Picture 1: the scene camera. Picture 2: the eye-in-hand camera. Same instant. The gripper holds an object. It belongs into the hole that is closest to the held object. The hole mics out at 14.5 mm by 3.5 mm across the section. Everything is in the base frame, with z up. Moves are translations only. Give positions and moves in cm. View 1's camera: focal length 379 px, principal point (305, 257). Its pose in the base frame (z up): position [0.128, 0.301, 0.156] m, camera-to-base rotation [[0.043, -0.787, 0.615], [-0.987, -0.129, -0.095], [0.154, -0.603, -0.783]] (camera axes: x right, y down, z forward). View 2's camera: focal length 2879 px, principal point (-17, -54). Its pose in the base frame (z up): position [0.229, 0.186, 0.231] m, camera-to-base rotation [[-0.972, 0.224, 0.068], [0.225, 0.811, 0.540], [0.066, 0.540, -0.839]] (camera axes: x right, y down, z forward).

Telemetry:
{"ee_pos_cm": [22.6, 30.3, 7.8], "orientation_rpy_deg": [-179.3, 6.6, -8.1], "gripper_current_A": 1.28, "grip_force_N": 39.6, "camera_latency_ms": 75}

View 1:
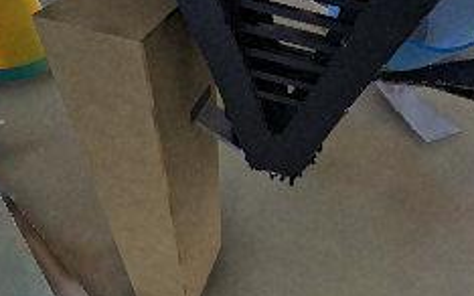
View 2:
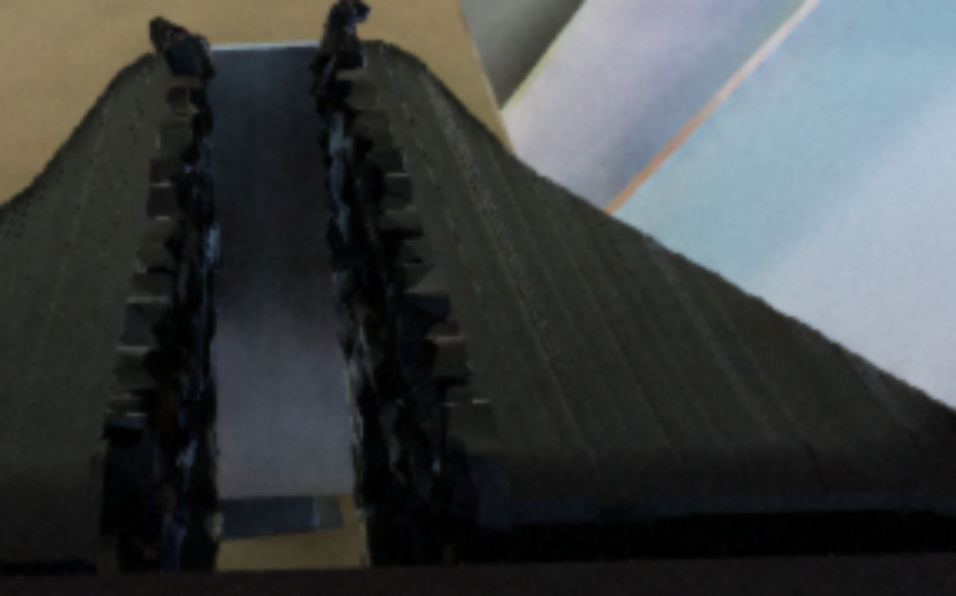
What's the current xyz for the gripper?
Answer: [22.6, 30.3, 7.8]

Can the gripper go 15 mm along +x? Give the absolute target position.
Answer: [24.1, 30.3, 7.8]

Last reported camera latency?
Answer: 75 ms
